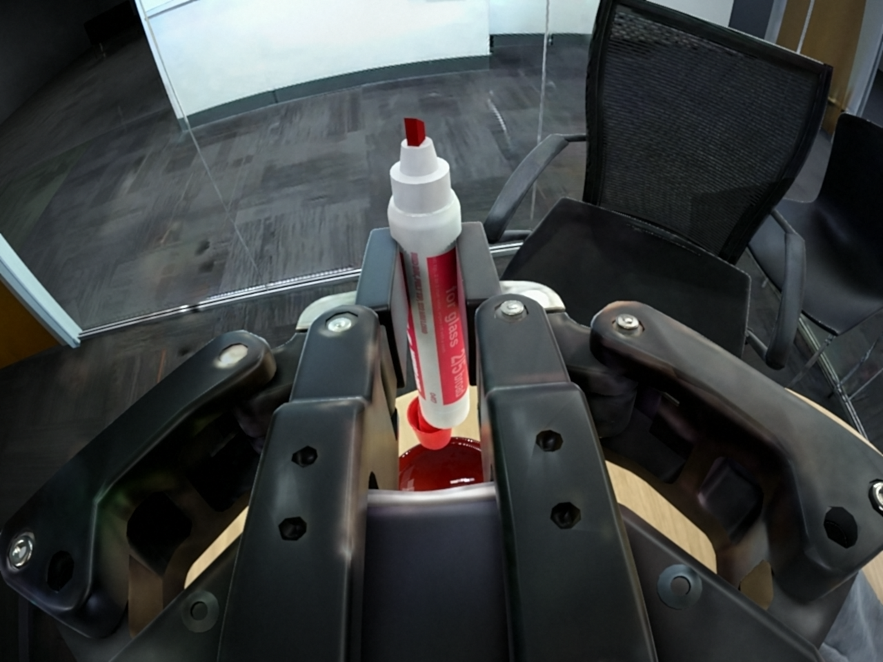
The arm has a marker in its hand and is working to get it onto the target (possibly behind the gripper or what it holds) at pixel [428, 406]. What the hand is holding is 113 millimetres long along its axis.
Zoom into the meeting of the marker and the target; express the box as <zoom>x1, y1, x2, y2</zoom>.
<zoom>400, 340, 510, 450</zoom>
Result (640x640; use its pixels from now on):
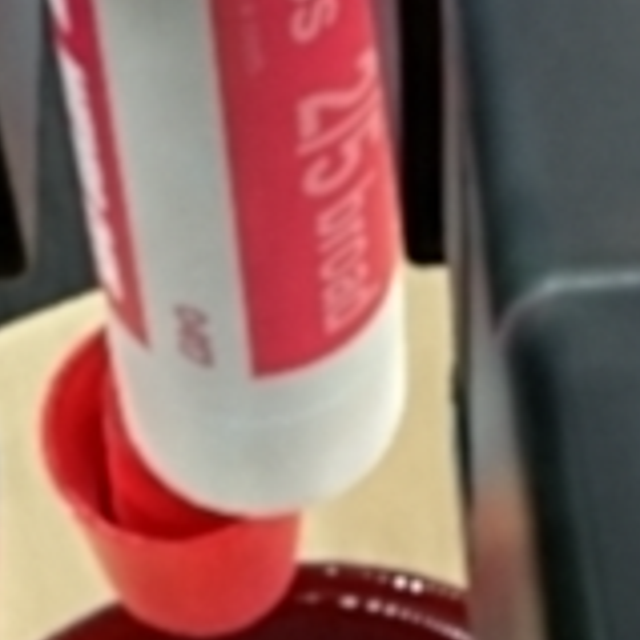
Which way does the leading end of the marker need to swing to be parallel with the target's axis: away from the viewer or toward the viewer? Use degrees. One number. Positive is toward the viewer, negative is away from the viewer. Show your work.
If it were straight, the marker would be seen about 26° from end-on
It's seen about 30° from end-on
Its upper end leans 30 - 26 = 4° away from the viewer, so its leading end points toward the viewer
=> -4
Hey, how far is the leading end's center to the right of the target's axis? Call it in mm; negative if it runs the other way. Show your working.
Leading end at [264, 397], target at [166, 388]
Gap along the axis ≈ 2.9 mm
Pushed straight on, it lands at [267, 417]
Its miss has a component of 93.7 px to the right
Scale that way ≈ 15.08 px/mm
Offset = 93.7 / 15.08 = 6.2 mm
=> 6.2
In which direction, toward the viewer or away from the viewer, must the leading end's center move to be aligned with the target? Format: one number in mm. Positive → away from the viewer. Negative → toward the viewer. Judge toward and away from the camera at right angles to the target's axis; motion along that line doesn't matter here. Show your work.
Leading end at [264, 397], target at [166, 388]
Gap along the axis ≈ 2.9 mm
Pushed straight on, it lands at [267, 417]
Its miss has a component of 46.2 px toward the viewer
Scale that way ≈ 13.36 px/mm
Offset = 46.2 / 13.36 = 3.5 mm
=> 3.5
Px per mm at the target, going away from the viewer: 13.2
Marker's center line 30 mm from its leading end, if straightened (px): [230, 160]
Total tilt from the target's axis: 4°
